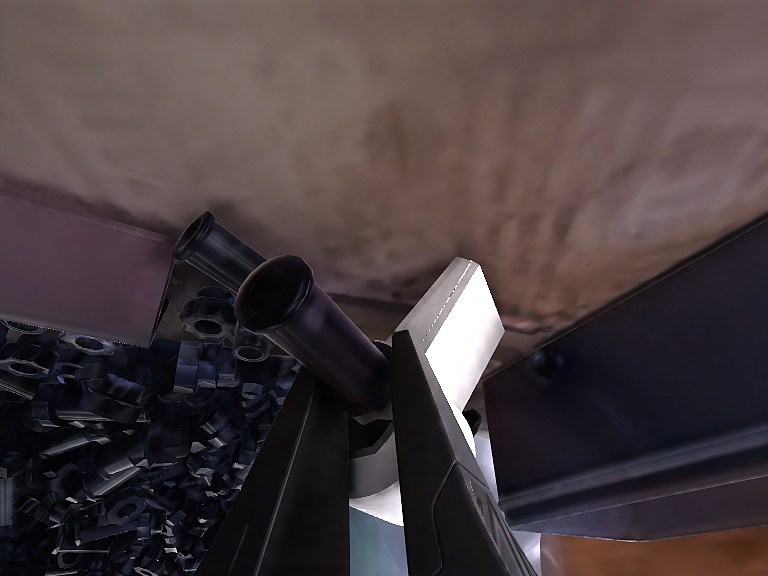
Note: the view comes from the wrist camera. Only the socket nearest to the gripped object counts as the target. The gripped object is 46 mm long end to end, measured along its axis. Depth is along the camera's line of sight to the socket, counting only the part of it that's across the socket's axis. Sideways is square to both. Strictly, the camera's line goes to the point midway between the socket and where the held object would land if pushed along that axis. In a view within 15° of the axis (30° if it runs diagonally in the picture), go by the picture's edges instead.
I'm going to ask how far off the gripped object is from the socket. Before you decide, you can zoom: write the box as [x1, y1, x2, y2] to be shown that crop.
[220, 220, 500, 500]
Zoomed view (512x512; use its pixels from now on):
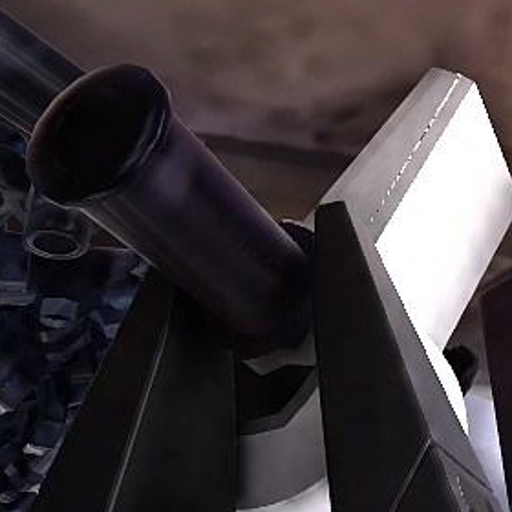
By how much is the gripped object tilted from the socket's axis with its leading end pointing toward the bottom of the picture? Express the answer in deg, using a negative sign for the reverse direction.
-1
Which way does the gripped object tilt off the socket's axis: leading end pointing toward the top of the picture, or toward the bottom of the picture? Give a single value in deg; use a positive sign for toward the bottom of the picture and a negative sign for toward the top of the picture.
-1
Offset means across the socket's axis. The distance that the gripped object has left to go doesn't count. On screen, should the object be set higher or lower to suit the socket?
lower
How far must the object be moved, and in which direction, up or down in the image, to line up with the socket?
7.9 mm down
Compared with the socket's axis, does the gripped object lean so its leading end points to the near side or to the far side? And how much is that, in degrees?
0 degrees
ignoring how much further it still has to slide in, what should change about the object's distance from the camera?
make it farther
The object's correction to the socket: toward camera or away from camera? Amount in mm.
Away from camera, 5.8 mm.
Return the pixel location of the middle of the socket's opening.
x=253, y=350
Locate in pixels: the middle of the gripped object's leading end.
x=288, y=306
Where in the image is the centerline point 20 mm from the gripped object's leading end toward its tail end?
x=219, y=243
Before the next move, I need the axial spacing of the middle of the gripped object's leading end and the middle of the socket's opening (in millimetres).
9.0
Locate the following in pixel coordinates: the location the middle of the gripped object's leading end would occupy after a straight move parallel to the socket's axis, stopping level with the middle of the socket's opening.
x=312, y=330
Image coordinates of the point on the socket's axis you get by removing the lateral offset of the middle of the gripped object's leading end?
x=225, y=328
